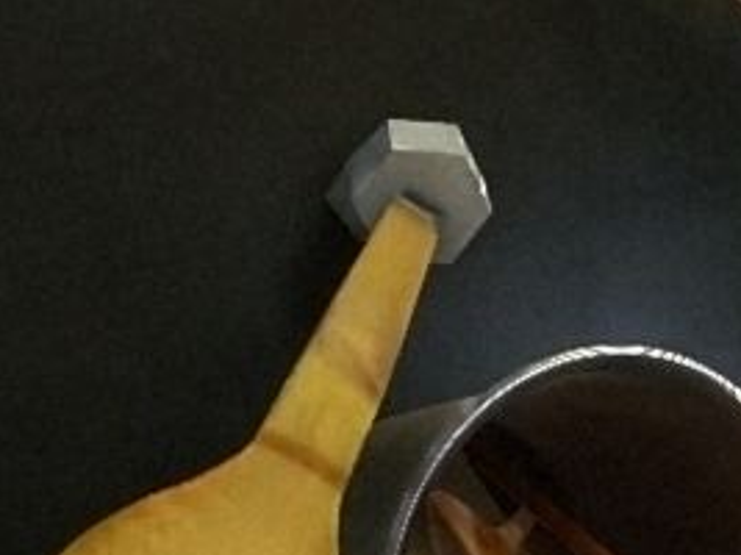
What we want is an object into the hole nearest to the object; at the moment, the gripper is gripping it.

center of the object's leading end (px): (414, 218)
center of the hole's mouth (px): (422, 207)
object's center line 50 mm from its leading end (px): (388, 270)
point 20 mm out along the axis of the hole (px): (426, 231)
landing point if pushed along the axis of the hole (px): (413, 215)
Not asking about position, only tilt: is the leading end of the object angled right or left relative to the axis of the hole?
right
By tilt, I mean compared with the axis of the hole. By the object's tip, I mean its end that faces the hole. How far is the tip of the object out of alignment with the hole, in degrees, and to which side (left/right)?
11 degrees, right
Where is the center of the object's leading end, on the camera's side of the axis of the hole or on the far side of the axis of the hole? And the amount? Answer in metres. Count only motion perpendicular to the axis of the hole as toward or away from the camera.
far side, 0.0024 m
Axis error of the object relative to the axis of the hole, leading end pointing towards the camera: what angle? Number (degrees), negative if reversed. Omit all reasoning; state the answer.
-7
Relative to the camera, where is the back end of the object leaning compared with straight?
Toward the camera
